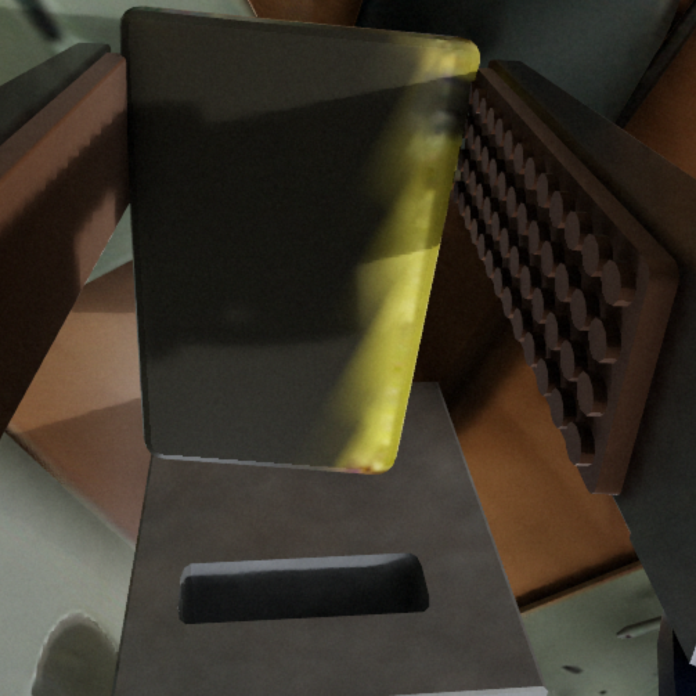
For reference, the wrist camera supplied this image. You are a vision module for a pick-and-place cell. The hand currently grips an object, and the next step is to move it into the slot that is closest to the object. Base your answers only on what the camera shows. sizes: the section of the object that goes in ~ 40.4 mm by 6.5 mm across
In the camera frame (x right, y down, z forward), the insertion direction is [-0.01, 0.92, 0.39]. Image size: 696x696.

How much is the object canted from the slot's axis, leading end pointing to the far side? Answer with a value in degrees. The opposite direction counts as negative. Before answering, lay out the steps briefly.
If it were straight, the object would be seen about 44° from end-on
It's seen about 54° from end-on
Its back end leans 54 - 44 = 10° to the far side, so its leading end points to the near side
So: -10
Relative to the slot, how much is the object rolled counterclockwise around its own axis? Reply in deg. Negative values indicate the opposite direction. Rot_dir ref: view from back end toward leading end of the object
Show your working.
Across its leading end, its midline runs from [150, 451] to [389, 466]
Matched to the slot, that would run from [148, 456] to [387, 461]
So it's rolled about 4° clockwise
So: -4
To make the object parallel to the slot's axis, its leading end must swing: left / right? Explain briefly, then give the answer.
Leading end at [269, 458]
50 mm back along its center line: [293, 140]
If it were straight, that would be at [267, 159]
The difference has a component of 25.3 px right
At about 7.59 px/mm, that's 25.3 / 7.59 = 3.3 mm
Its back end leans asin(3.3 / 50) = 4° that way, so its leading end points left
So: right
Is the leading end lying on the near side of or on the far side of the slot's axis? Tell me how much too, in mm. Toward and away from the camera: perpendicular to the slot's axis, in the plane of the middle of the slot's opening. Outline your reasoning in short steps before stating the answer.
Leading end at [269, 458], slot at [303, 587]
Gap along the axis ≈ 39.3 mm
Pushed straight in, it lands at [271, 628]
Its miss has a component of 41.1 px to the near side
Scale that way ≈ 5.34 px/mm
Offset = 41.1 / 5.34 = 7.7 mm
So: 7.7 mm to the near side
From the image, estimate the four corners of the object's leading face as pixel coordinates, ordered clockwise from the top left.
[154, 438], [386, 453], [391, 480], [145, 464]
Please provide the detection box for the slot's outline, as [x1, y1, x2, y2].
[175, 552, 432, 625]
